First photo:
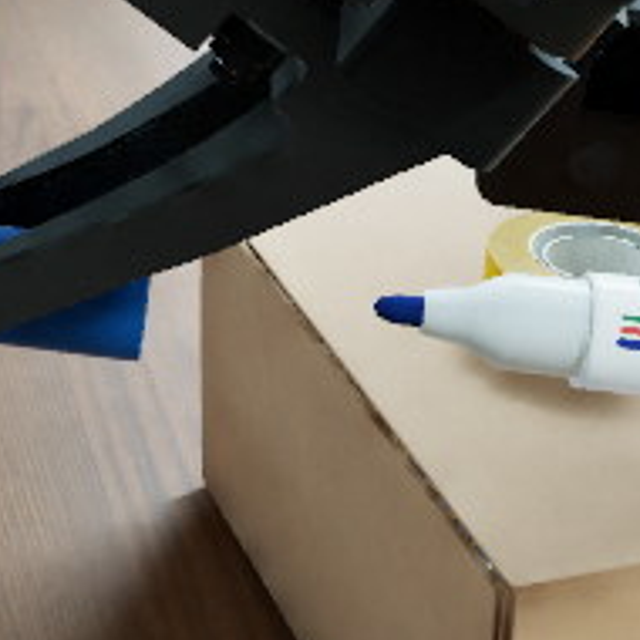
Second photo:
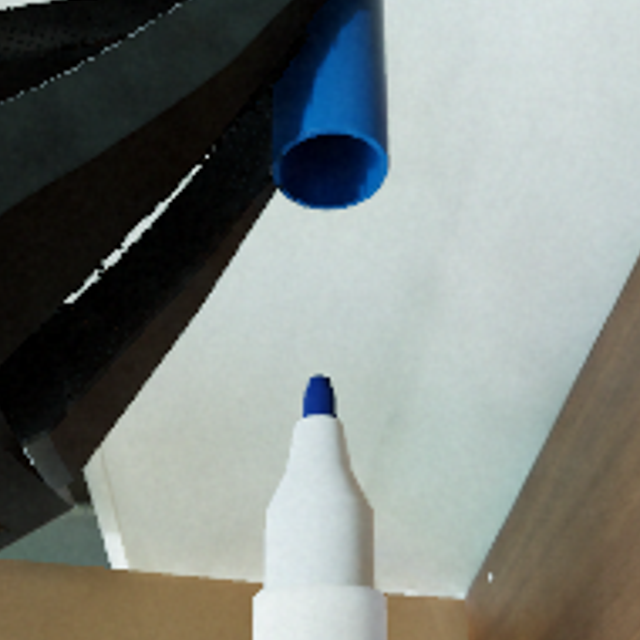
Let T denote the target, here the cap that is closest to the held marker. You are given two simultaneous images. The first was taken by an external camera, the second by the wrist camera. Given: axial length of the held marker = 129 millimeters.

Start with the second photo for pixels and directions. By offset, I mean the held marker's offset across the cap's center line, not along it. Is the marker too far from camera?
No
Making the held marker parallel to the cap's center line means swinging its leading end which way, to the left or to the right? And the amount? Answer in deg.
Left, 1°
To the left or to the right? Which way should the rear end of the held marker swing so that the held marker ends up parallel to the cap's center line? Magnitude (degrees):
Right, 1°
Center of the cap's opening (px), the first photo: (146, 303)
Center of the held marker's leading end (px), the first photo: (372, 306)
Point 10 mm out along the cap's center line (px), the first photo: (223, 312)
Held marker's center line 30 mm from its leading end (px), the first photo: (597, 331)
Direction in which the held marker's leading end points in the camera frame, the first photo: [-0.99, -0.11, -0.06]
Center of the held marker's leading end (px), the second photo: (319, 374)
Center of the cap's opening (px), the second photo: (330, 172)
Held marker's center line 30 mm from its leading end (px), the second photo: (319, 617)
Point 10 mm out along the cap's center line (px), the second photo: (331, 243)
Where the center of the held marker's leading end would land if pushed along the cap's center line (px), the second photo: (316, 155)
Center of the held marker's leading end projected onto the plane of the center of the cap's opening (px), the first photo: (149, 278)
